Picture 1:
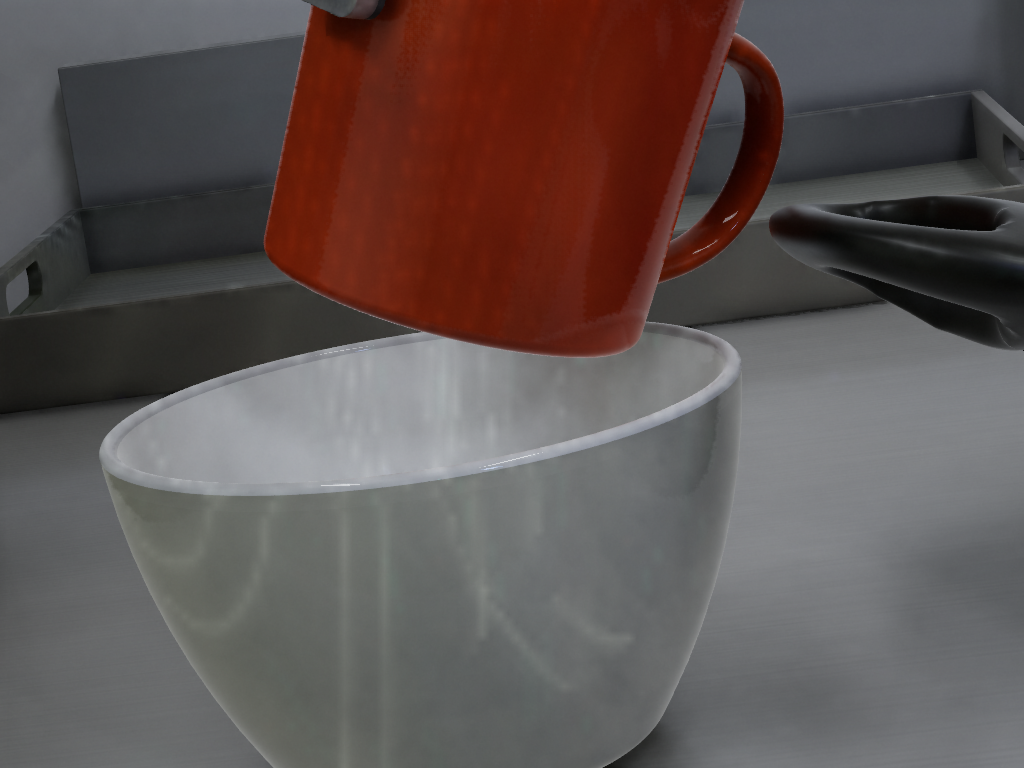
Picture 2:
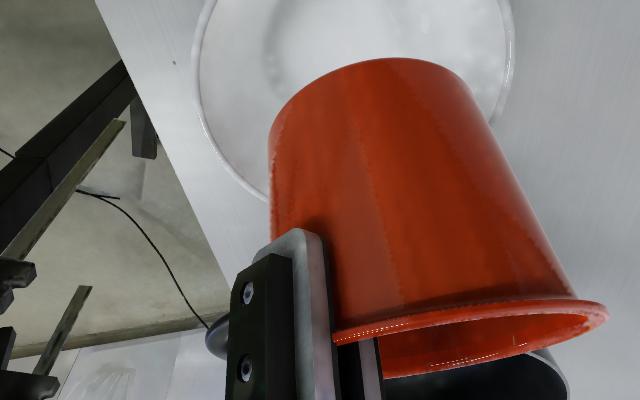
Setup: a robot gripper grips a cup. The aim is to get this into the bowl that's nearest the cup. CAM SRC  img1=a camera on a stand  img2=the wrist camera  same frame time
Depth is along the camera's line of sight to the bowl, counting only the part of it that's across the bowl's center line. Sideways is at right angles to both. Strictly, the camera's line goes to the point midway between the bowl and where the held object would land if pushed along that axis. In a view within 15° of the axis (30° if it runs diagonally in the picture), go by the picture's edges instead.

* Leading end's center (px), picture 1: (450, 299)
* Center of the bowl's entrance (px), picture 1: (419, 394)
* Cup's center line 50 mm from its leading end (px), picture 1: (510, 59)
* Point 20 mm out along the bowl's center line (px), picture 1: (405, 298)
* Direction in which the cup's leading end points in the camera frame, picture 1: [-0.24, 0.94, 0.23]
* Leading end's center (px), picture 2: (369, 138)
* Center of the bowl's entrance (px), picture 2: (354, 99)
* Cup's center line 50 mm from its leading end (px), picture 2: (398, 258)
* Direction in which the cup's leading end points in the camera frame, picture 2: [-0.12, -0.85, 0.52]
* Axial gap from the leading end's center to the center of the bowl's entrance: 18.4 mm
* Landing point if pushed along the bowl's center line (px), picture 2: (361, 118)
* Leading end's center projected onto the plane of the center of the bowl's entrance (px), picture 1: (463, 386)

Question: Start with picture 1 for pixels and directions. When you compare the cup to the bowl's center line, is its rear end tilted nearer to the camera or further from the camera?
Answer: Nearer

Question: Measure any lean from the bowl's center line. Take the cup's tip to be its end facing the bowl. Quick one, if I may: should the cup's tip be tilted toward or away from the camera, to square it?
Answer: Toward

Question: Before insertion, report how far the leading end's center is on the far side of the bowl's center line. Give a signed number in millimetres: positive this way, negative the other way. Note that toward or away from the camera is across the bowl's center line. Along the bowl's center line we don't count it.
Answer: +1.1

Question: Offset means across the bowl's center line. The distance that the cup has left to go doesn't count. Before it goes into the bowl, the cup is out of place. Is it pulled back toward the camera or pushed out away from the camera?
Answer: Pushed out

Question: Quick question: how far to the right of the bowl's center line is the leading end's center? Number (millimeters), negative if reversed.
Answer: +9.1

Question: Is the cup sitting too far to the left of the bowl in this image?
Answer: No

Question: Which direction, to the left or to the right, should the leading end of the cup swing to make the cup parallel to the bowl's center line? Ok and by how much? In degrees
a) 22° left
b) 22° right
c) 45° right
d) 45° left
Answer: b
